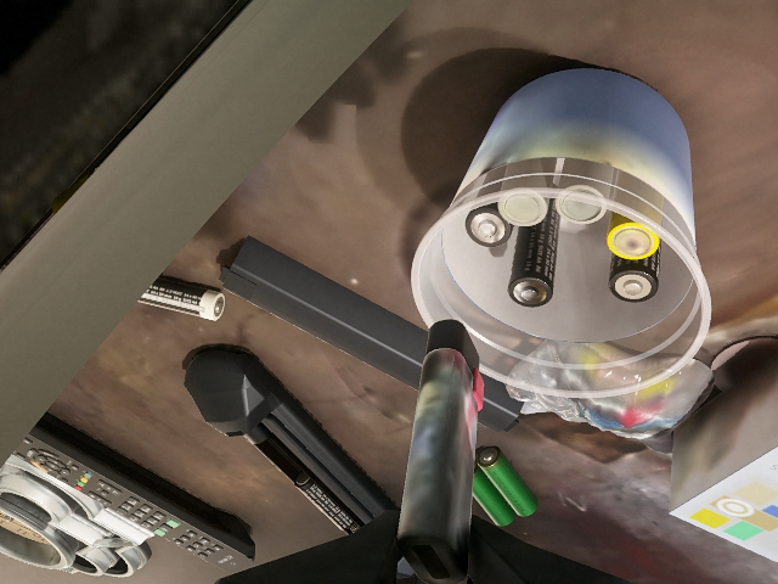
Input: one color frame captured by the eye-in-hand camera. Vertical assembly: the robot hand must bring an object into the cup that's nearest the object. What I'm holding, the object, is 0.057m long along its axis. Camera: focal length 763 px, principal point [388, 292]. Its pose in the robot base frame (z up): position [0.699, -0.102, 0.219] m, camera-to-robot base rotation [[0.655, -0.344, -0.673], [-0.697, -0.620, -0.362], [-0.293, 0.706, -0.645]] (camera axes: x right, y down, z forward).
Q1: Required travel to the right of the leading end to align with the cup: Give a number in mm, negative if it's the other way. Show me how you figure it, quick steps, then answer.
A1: Leading end at [454, 343], cup at [551, 307]
Gap along the axis ≈ 35.2 mm
Pushed straight in, it lands at [486, 244]
Its miss has a component of 79.4 px to the left
Scale that way ≈ 3.73 px/mm
Offset = 79.4 / 3.73 = 21.3 mm
Answer: 21.3

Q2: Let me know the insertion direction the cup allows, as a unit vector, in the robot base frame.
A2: [0.00, 0.00, -1.00]

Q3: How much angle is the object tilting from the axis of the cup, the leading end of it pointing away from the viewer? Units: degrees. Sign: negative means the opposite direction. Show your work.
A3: If it were straight, the object would be seen about 52° from end-on
It's seen about 43° from end-on
Its tail end leans 52 - 43 = 9° toward the viewer, so its leading end points away from the viewer
Answer: 9

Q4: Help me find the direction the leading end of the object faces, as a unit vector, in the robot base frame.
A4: [-0.21, 0.02, -0.98]

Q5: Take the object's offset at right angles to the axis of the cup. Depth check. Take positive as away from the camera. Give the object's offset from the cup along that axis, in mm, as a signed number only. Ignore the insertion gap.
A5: -17.5

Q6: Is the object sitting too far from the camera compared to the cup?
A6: No

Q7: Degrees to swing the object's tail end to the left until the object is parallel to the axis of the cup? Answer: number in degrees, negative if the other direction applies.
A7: 9

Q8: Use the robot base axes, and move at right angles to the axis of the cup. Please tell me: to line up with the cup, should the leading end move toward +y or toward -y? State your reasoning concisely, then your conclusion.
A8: Move to the right ≈ 21.3 mm, along [0.65, -0.76, 0.00]
Move away from the viewer ≈ 17.5 mm, along [-0.76, -0.65, 0.00]
y: 21.3 × -0.76 + 17.5 × -0.65 = -27.6 mm
Answer: -y

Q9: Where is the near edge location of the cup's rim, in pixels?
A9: [585, 203]

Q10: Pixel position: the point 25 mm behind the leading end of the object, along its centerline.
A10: [446, 425]

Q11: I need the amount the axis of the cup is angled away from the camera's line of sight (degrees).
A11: 47

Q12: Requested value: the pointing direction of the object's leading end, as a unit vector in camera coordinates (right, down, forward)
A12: [0.14, -0.63, 0.76]

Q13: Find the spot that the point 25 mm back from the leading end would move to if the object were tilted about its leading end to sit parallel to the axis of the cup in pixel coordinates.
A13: [427, 431]

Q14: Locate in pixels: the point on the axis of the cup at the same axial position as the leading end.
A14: [529, 409]
